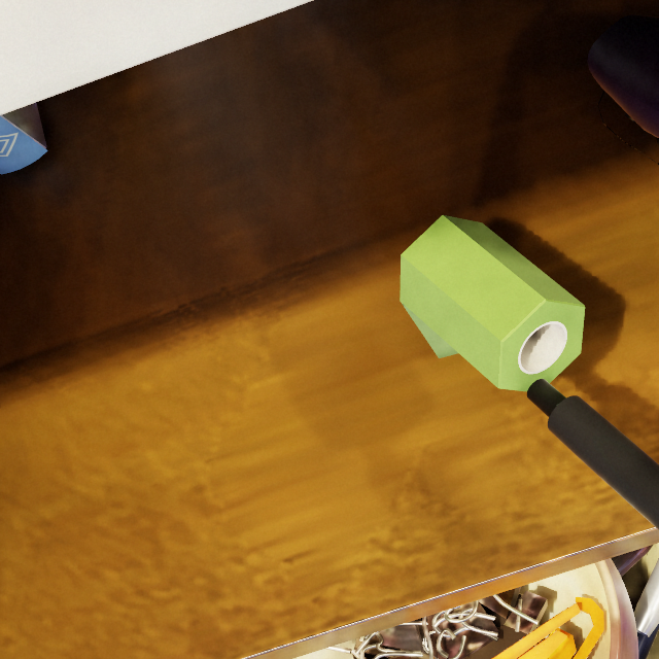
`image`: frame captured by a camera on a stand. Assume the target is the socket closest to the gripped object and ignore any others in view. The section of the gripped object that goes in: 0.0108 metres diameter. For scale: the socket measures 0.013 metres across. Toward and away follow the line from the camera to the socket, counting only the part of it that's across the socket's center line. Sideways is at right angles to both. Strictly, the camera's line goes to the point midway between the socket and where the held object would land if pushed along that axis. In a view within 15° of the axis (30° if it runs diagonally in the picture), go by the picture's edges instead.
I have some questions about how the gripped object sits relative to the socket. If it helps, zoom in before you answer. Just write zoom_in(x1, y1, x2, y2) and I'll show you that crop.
zoom_in(420, 300, 640, 520)
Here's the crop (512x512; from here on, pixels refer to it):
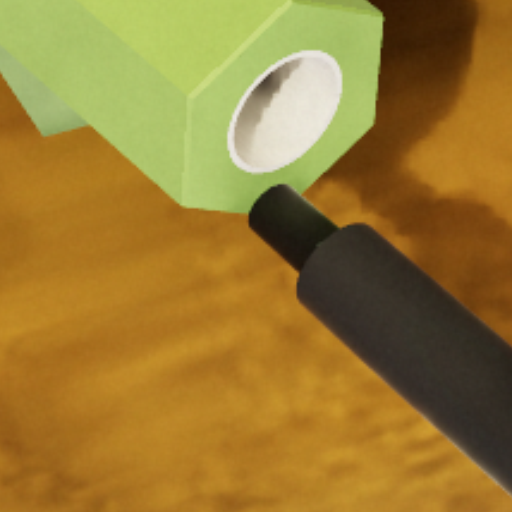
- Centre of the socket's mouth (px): (285, 112)
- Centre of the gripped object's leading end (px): (269, 206)
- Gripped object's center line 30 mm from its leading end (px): (471, 385)
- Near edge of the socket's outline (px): (255, 86)
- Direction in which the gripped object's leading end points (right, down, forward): [-0.58, -0.55, 0.59]
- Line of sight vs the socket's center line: 54 degrees
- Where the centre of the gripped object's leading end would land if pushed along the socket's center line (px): (249, 189)
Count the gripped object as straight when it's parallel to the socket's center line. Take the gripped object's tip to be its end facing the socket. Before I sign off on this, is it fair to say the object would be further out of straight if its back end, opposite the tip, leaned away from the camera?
Yes
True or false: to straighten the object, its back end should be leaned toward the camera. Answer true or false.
true
